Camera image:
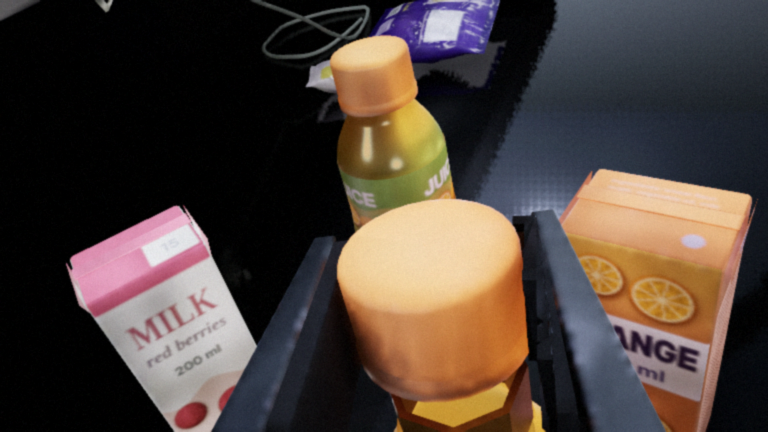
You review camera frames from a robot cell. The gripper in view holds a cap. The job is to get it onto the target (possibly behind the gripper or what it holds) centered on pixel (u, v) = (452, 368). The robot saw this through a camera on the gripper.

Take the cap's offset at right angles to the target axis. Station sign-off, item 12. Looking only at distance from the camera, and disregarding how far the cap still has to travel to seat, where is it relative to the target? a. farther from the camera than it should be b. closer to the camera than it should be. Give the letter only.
a
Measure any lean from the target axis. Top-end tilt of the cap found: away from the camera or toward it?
The top end is tilted 5° away from the camera.
